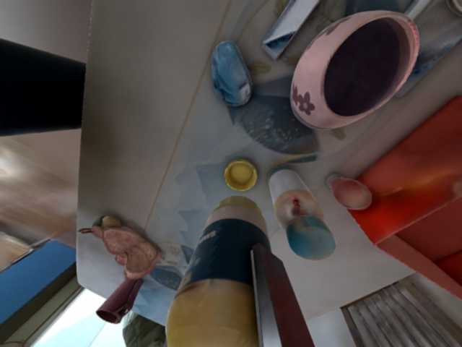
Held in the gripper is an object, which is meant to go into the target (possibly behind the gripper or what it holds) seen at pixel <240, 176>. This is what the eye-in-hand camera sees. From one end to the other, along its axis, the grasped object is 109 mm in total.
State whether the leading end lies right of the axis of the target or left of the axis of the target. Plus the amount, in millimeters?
right, 5.6 mm
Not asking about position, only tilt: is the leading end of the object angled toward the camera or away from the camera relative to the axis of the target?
away
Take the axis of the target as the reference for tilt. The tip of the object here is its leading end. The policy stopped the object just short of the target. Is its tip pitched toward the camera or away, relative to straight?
Its tip is pitched away from the camera.
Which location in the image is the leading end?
[237, 215]
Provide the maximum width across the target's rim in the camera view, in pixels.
30 px
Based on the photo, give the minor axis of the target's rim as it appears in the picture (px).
27 px
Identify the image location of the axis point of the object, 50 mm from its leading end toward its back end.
[233, 253]
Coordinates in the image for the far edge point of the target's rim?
[238, 189]
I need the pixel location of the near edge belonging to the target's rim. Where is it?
[242, 162]
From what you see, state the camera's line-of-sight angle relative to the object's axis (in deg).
37°
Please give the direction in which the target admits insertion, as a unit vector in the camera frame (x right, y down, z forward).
[0.14, -0.40, 0.91]
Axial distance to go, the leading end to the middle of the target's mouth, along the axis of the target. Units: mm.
Hard to tell at this size: roughly 102 to 130 mm. A closer look would help.
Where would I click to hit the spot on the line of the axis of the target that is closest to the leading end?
[233, 215]
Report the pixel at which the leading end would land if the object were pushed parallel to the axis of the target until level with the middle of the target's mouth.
[243, 177]
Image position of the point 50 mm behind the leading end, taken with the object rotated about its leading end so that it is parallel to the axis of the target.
[232, 255]
